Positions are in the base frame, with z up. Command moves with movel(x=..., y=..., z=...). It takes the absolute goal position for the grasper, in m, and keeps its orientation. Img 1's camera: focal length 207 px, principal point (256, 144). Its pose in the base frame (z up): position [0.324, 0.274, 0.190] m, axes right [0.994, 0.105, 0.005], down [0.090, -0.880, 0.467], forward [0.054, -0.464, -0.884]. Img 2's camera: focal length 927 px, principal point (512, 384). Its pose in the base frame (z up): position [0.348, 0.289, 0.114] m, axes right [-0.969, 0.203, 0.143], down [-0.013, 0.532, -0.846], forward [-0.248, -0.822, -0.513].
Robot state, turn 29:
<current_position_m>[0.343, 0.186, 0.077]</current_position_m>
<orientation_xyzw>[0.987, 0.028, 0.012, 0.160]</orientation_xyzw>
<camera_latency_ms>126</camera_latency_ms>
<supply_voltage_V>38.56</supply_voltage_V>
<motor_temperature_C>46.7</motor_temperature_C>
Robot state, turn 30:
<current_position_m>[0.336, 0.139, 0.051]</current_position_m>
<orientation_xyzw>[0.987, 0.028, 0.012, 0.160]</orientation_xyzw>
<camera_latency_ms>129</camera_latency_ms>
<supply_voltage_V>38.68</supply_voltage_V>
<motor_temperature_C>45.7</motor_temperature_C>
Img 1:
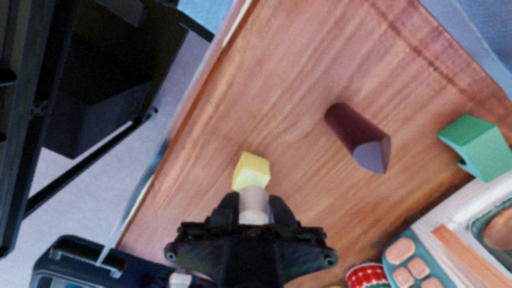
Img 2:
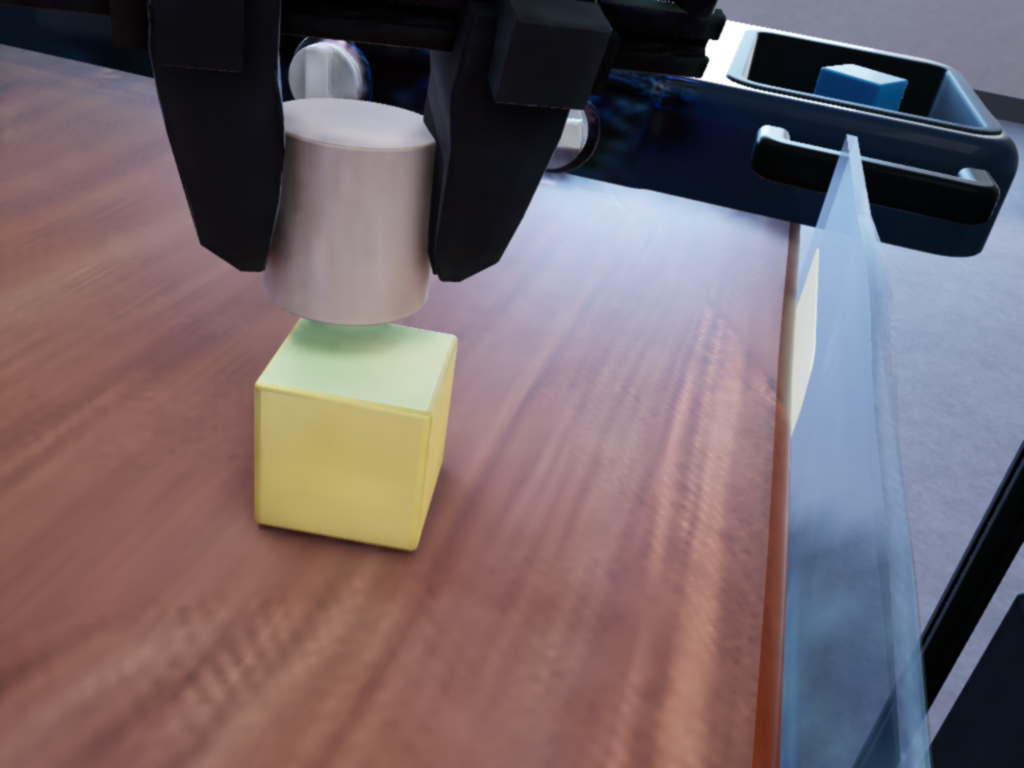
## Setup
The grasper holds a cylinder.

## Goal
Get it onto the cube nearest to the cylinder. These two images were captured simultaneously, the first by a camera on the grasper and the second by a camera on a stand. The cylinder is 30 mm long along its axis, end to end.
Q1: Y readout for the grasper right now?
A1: 0.139 m
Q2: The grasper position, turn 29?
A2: [0.343, 0.186, 0.077]
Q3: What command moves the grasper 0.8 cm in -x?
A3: movel(x=0.328, y=0.139, z=0.051)
